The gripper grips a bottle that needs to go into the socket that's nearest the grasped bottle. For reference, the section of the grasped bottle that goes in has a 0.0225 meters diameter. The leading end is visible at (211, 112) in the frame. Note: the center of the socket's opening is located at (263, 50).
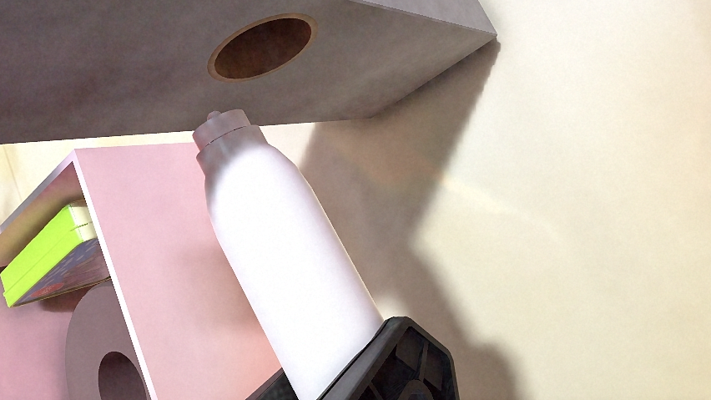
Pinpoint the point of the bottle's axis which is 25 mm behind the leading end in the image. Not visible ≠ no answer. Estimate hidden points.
(263, 211)
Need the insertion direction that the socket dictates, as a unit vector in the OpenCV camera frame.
[-0.38, -0.90, 0.23]
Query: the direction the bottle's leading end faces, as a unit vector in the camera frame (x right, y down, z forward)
[-0.47, -0.87, 0.15]
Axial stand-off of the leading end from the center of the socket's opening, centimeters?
0.79 cm
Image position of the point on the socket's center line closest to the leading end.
(276, 81)
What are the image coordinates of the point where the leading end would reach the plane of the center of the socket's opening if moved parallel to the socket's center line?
(199, 81)
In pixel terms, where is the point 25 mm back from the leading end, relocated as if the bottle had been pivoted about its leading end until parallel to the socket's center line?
(252, 215)
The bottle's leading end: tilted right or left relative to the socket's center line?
left
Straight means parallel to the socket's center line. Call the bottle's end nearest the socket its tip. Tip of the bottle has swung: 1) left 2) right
1
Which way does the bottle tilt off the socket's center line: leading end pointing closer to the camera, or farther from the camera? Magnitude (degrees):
5° closer
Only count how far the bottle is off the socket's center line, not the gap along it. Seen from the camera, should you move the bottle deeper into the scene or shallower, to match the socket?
Shallower
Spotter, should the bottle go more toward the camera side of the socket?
Yes
